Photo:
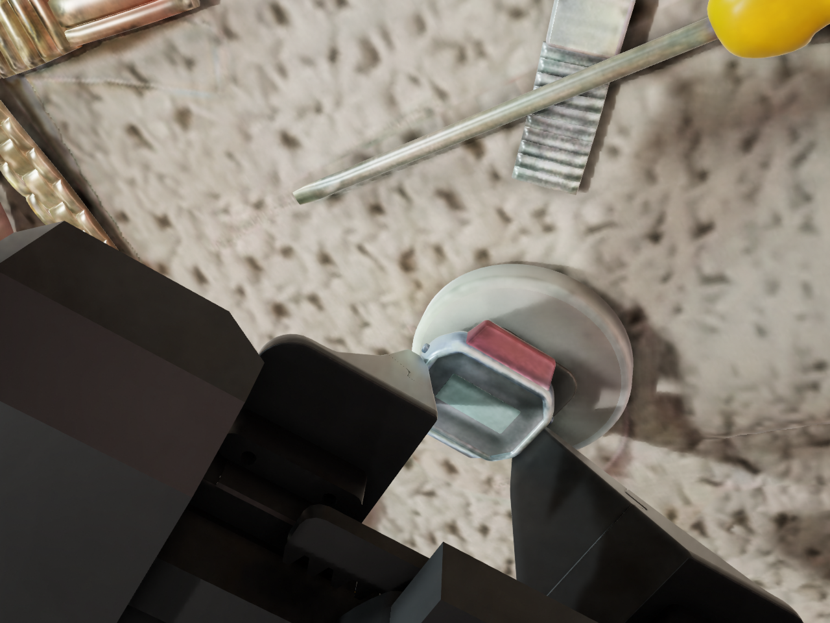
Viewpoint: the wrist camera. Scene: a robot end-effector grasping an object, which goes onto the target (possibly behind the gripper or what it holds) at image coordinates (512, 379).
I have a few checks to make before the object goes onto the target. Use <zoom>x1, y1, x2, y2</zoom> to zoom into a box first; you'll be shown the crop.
<zoom>270, 210, 610, 550</zoom>
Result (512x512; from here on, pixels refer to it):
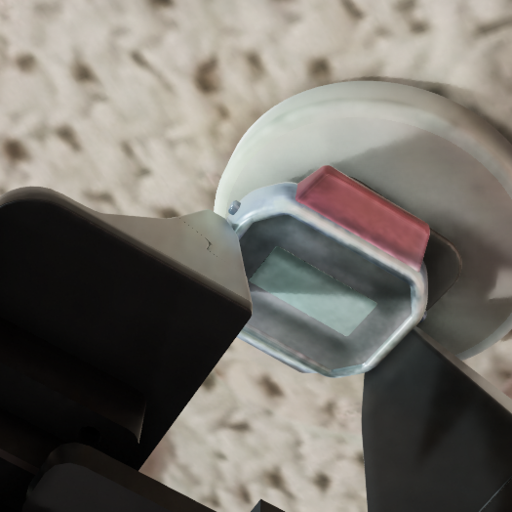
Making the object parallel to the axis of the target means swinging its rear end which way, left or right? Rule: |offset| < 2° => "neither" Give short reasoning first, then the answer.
Leading end at (314, 269)
10 mm back along its center line: (308, 307)
If it were straight, that would be at (301, 306)
The difference has a component of 7.2 px right
At about 6.26 px/mm, that's 7.2 / 6.26 = 1.2 mm
Its rear end leans asin(1.2 / 10) = 7° that way, so its leading end points left
Final answer: left
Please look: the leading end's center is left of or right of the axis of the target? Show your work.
Leading end at (314, 269), target at (365, 254)
Gap along the axis ≈ 5.2 mm
Pushed straight on, it lands at (320, 250)
Its miss has a component of 44.3 px left
Scale that way ≈ 5.92 px/mm
Offset = 44.3 / 5.92 = 7.5 mm
Final answer: left
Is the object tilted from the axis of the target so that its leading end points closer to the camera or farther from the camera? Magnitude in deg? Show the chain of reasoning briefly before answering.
If it were straight, the object would be seen about 40° from end-on
It's seen about 38° from end-on
Its rear end leans 40 - 38 = 2° closer to the camera, so its leading end points farther from the camera
Final answer: 2° farther
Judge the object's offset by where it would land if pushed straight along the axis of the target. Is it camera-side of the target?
No.
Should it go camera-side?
Yes.
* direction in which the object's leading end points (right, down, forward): [0.15, -0.53, 0.83]
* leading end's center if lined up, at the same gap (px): (360, 273)
